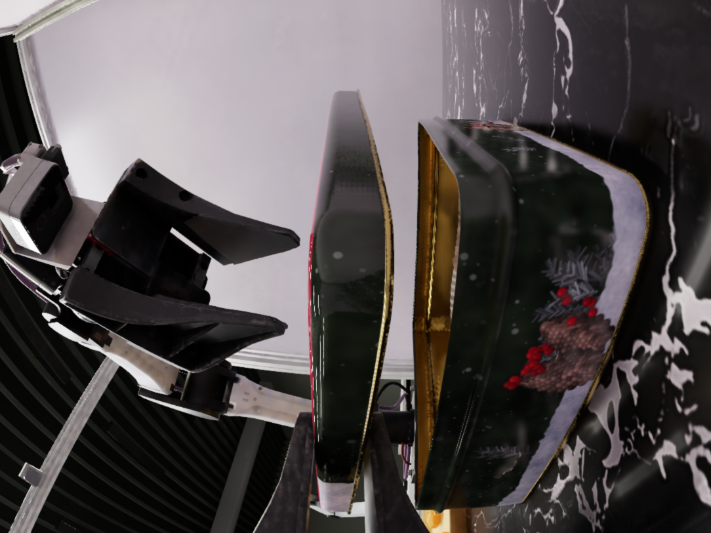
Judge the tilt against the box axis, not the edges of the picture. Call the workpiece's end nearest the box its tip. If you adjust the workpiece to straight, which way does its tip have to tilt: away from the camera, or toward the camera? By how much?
Toward the camera, 9 degrees
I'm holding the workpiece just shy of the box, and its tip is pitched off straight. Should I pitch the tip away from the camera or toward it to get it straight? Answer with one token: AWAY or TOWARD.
TOWARD
